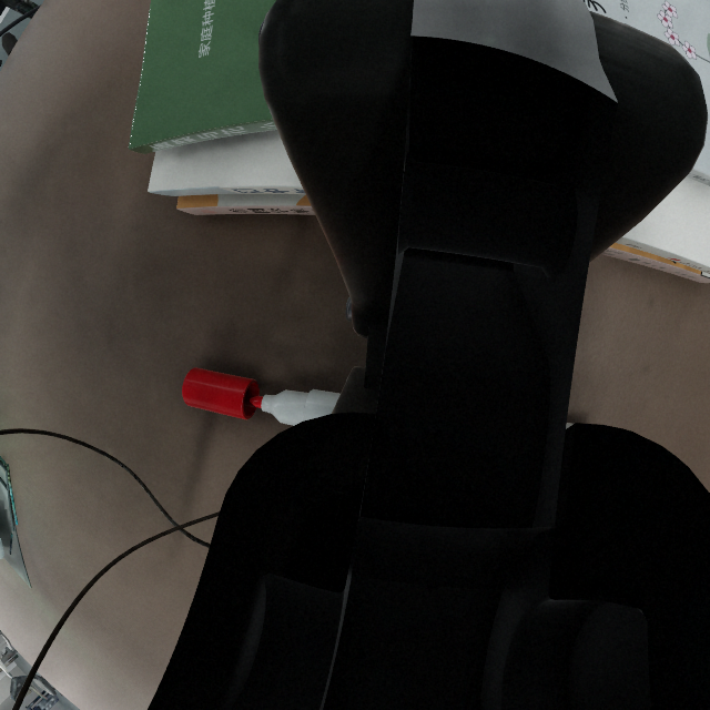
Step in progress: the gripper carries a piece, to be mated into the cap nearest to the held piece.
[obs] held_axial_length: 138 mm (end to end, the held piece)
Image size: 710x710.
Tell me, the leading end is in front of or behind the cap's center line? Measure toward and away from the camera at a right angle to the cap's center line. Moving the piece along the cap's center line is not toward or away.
In front
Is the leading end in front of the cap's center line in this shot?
Yes
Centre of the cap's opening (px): [251, 399]
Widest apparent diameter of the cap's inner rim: 34 px
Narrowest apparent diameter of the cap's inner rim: 13 px
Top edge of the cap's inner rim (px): [254, 382]
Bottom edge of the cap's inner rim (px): [247, 416]
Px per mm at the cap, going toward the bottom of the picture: 2.5
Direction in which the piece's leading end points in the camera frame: [-0.98, -0.13, 0.14]
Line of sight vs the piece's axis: 67°
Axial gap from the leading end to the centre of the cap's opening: 1.3 mm
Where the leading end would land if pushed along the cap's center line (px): [247, 399]
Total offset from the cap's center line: 3.7 mm
